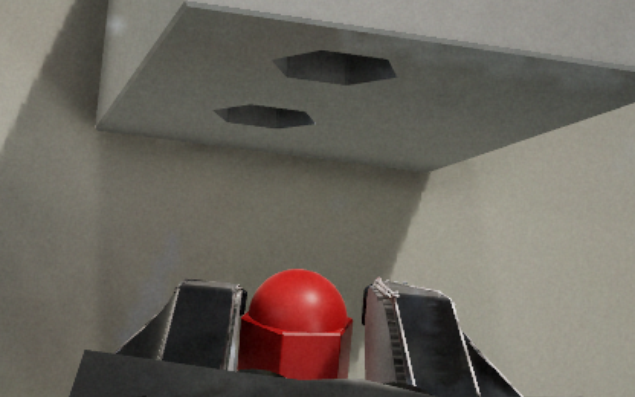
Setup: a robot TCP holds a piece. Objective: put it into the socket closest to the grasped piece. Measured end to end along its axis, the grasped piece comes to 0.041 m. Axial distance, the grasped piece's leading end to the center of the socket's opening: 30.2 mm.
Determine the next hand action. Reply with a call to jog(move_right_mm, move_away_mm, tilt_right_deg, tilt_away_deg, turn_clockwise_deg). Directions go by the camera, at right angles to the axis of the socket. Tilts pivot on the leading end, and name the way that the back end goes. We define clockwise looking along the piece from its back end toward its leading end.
jog(2.6, 5.7, 1, -19, 0)
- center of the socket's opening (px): [334, 68]
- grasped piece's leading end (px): [301, 270]
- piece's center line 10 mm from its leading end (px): [295, 340]
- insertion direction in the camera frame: [0.09, -0.98, 0.17]
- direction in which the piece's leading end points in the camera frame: [0.06, -0.99, -0.16]
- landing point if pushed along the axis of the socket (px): [317, 57]
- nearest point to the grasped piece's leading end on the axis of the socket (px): [320, 275]
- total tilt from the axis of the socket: 19°
